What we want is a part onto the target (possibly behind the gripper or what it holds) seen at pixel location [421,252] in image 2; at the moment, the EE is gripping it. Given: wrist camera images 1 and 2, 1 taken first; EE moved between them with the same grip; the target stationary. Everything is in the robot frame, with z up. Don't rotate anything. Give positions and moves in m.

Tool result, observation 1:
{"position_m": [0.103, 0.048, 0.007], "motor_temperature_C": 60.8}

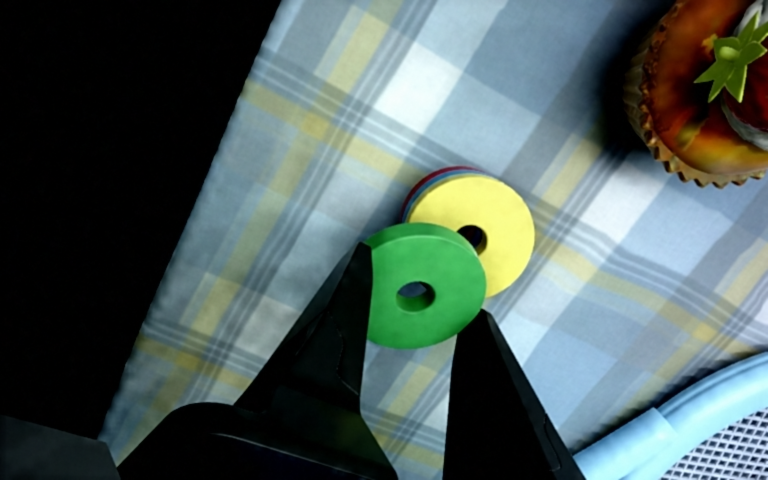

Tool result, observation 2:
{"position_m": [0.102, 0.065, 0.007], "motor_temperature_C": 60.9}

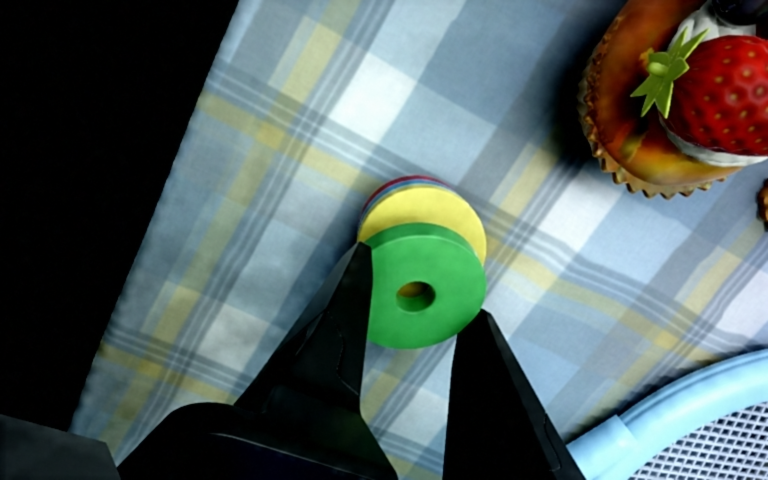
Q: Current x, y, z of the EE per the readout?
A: [0.102, 0.065, 0.007]
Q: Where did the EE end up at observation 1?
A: [0.103, 0.048, 0.007]
